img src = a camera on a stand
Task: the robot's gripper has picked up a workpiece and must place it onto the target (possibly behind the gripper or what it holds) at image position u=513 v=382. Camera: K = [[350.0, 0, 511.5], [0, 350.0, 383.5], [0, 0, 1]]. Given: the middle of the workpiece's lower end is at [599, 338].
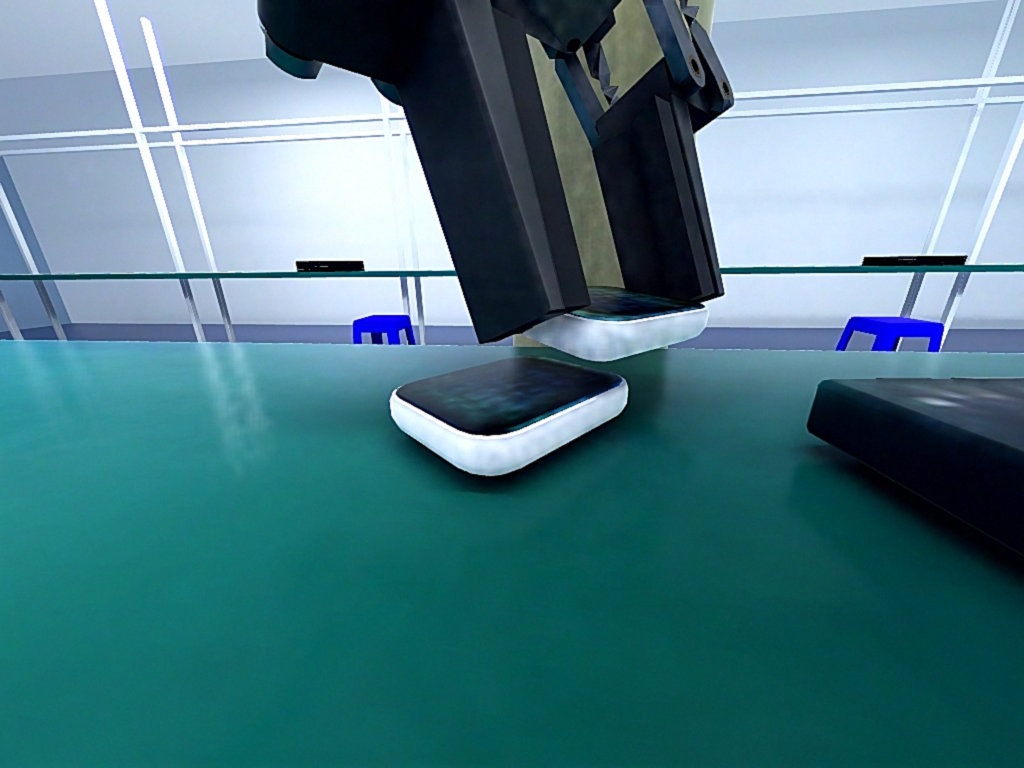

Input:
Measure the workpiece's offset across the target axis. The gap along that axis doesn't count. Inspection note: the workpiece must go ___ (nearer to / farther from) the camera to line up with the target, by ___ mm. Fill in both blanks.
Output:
Nearer to, 20 mm
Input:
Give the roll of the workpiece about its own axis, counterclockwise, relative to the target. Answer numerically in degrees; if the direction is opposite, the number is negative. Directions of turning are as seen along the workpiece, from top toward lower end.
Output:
-5
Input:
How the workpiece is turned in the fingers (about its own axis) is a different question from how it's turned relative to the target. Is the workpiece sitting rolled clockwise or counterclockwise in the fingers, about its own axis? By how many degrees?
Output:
0 degrees
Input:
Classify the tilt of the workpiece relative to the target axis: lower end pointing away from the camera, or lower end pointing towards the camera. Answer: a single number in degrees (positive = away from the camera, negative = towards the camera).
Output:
4
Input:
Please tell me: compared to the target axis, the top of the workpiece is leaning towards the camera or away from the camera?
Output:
Towards
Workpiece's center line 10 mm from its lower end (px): [605, 300]
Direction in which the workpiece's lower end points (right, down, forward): [-0.06, 0.92, 0.40]
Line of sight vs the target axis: 72 degrees
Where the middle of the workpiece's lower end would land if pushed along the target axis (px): [597, 361]
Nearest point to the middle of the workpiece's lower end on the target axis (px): [513, 355]
